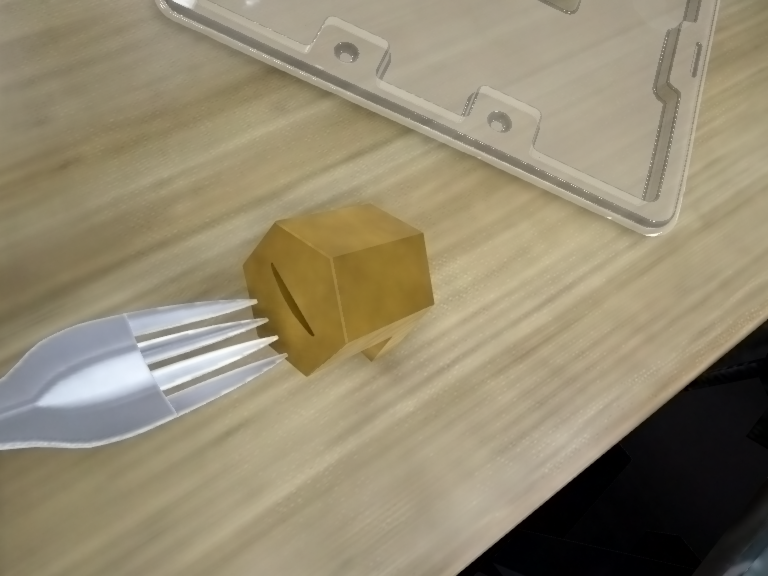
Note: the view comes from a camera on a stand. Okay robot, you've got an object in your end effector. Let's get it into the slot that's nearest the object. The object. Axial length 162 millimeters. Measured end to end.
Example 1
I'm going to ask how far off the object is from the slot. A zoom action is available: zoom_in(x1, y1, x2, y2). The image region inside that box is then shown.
zoom_in(0, 120, 450, 570)
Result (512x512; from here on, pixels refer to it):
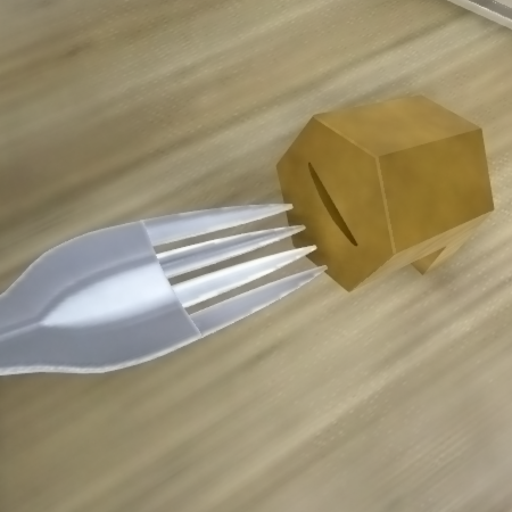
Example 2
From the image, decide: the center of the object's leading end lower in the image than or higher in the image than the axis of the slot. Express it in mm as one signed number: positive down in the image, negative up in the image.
5
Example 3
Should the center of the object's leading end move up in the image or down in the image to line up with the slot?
Up
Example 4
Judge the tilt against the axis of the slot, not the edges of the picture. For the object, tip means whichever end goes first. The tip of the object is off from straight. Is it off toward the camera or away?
away
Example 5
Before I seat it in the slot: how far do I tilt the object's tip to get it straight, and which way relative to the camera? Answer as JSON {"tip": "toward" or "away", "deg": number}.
{"tip": "toward", "deg": 3}
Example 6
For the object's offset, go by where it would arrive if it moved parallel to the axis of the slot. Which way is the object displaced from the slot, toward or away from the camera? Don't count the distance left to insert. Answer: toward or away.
away
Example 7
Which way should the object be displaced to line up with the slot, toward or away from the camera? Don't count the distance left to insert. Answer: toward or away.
toward
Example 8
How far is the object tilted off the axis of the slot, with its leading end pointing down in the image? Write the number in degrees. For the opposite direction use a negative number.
2
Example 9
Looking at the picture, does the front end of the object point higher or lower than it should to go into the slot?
lower
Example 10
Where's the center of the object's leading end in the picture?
[310, 236]
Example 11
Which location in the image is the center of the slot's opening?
[330, 206]
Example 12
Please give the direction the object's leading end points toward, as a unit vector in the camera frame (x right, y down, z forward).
[0.61, -0.19, 0.77]
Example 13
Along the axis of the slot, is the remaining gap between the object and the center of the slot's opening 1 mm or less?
No
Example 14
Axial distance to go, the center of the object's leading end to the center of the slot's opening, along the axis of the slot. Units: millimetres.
4 mm
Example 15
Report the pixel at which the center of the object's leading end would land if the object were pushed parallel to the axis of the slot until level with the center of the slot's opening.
[323, 231]
